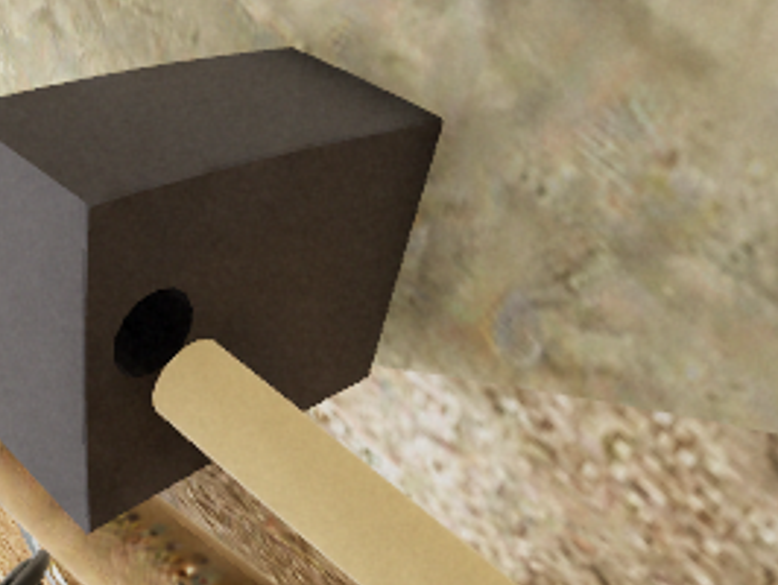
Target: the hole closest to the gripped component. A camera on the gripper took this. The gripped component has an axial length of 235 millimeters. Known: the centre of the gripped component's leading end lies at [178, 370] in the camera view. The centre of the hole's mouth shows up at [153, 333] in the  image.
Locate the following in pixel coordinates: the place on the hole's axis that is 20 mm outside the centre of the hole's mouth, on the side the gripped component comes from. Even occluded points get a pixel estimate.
[240, 404]

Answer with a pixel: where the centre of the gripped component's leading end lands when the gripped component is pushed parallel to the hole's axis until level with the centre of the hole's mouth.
[166, 360]

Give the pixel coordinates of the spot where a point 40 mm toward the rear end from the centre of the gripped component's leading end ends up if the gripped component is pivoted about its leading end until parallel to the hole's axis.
[365, 524]

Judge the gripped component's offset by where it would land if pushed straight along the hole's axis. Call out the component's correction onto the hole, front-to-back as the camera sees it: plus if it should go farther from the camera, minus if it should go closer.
-6.8 mm

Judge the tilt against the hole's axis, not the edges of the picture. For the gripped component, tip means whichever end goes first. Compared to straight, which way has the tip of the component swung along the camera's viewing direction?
Toward the camera

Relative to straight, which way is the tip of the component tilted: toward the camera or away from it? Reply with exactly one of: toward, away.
toward
